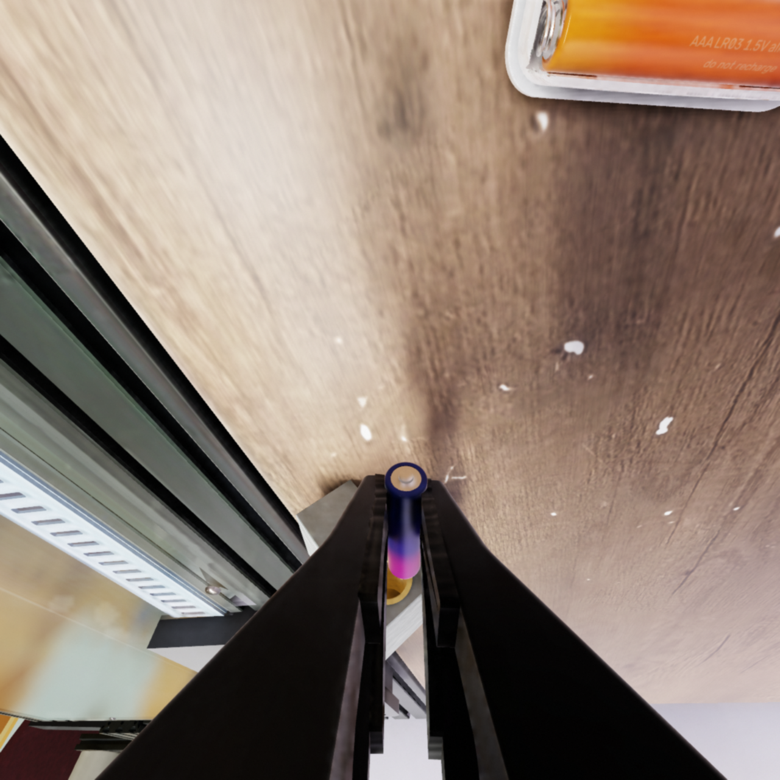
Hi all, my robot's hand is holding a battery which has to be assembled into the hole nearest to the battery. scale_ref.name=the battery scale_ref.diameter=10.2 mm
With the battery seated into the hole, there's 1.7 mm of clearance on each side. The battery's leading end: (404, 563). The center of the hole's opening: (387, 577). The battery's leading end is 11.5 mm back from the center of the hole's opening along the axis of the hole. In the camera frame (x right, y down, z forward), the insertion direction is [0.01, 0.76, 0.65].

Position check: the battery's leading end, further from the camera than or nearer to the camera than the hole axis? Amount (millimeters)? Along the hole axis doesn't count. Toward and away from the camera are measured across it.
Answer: 1 mm nearer
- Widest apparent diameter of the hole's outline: 42 px
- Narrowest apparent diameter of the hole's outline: 40 px
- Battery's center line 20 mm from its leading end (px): (404, 529)
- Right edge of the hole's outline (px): (407, 577)
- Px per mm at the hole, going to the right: 3.0
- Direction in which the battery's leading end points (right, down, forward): [0.02, 0.77, 0.64]
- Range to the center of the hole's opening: 13.7 cm
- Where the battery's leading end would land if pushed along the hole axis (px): (403, 579)
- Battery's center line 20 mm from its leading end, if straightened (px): (405, 530)
